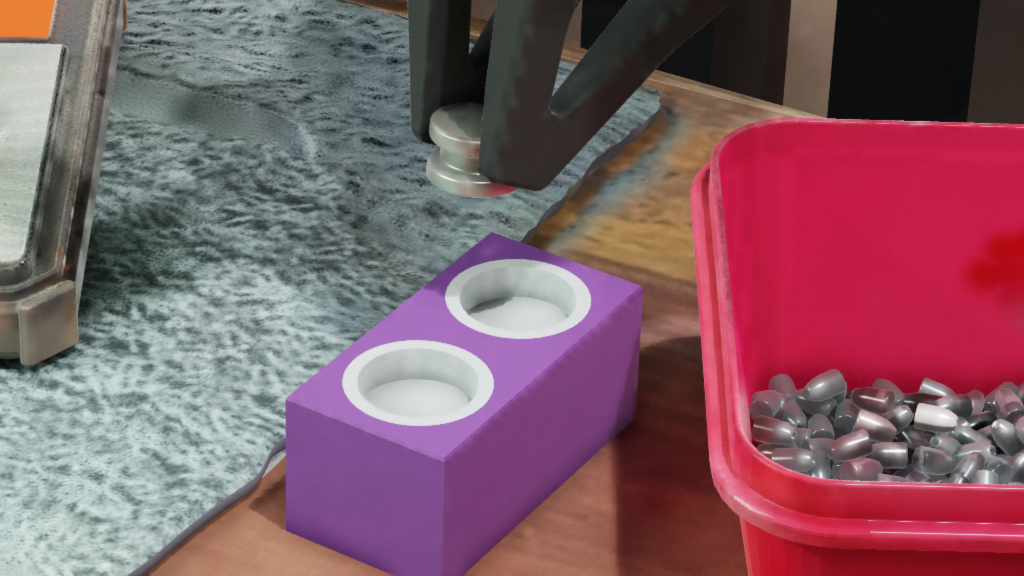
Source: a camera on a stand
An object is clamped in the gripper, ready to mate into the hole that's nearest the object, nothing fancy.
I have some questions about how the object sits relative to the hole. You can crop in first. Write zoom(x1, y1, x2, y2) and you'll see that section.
zoom(270, 20, 660, 410)
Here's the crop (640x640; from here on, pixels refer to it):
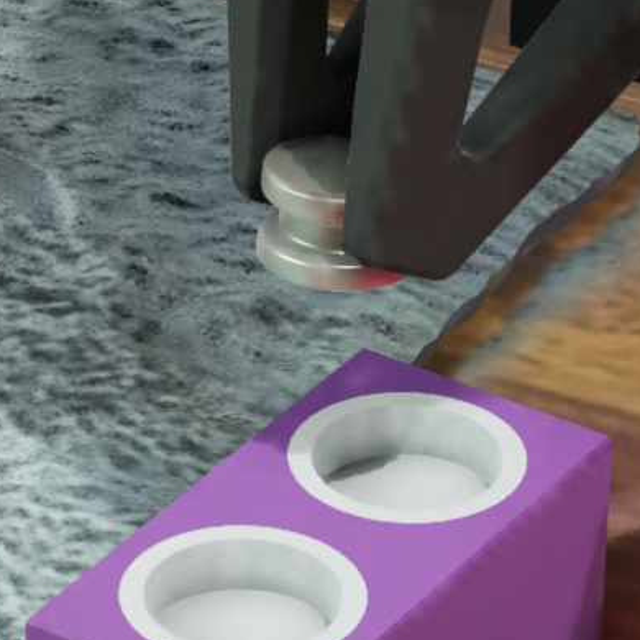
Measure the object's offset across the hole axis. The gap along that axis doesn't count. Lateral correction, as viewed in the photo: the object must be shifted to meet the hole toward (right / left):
Right
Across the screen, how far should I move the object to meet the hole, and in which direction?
8.4 mm to the right
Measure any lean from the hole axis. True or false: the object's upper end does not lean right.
false
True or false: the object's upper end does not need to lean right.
true
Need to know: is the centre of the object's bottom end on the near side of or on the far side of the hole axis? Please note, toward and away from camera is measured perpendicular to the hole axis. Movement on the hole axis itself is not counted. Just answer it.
far side
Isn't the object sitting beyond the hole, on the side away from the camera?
Yes
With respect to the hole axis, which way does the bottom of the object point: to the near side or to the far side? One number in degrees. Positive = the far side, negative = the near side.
-5
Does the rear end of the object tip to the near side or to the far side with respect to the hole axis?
far side
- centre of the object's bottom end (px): (335, 258)
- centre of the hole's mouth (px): (407, 456)
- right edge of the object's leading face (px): (414, 264)
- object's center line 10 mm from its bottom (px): (342, 173)
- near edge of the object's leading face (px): (334, 293)
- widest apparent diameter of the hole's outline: 193 px
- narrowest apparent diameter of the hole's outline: 105 px
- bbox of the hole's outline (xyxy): [310, 404, 503, 510]
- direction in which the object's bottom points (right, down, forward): [-0.08, 0.89, 0.46]
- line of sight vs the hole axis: 57°
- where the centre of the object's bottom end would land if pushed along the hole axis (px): (330, 435)
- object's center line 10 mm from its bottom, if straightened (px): (337, 177)
